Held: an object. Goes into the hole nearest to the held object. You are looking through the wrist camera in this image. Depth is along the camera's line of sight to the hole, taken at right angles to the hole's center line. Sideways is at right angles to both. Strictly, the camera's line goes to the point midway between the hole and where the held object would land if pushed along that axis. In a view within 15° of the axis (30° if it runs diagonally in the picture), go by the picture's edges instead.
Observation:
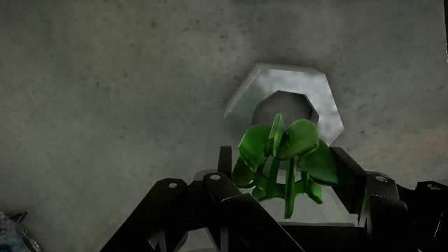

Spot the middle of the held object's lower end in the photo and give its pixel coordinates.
x=286, y=133
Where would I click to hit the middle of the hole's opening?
x=283, y=124
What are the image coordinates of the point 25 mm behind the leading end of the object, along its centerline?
x=283, y=155
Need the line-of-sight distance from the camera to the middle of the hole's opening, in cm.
20.3 cm
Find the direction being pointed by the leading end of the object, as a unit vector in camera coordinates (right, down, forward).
[0.27, -0.53, 0.80]
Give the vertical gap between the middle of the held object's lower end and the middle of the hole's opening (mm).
13
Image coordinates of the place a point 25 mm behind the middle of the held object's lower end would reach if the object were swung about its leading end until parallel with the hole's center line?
x=294, y=147
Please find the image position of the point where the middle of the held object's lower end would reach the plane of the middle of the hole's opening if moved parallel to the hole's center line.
x=283, y=127
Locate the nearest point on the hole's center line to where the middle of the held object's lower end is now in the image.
x=287, y=130
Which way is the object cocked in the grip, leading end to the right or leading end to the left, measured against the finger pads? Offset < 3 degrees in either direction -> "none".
right
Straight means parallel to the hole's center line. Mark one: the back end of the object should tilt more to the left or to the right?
right
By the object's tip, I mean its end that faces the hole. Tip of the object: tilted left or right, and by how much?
Right by 18°
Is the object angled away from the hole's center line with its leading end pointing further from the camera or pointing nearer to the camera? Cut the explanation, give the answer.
nearer
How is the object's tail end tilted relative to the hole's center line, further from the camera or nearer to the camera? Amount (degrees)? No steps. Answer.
5 degrees further
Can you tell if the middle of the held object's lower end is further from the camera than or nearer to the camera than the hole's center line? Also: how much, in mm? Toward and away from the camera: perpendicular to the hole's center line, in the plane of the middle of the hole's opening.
2 mm further
